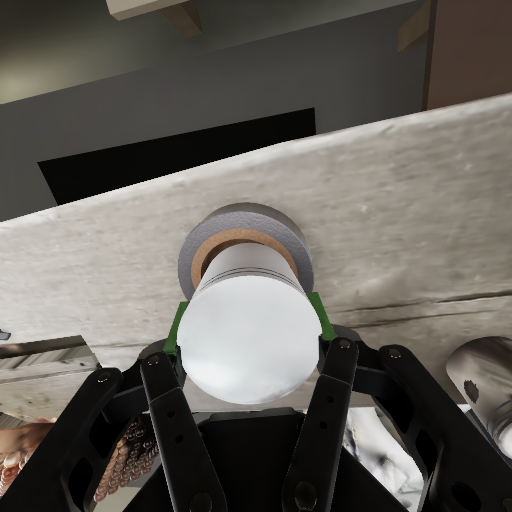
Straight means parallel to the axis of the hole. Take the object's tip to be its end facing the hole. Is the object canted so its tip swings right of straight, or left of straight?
Left
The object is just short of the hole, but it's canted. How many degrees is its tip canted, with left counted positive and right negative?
+5°
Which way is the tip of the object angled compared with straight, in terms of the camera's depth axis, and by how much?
Away from the camera, 12°
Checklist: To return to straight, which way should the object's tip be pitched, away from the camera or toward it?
The tip should be pitched 12° toward the camera.
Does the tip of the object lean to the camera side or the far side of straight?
It leans to the far side, by 12°.
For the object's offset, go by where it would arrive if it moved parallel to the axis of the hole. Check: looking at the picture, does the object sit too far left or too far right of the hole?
Too far right
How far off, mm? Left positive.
-5.9 mm
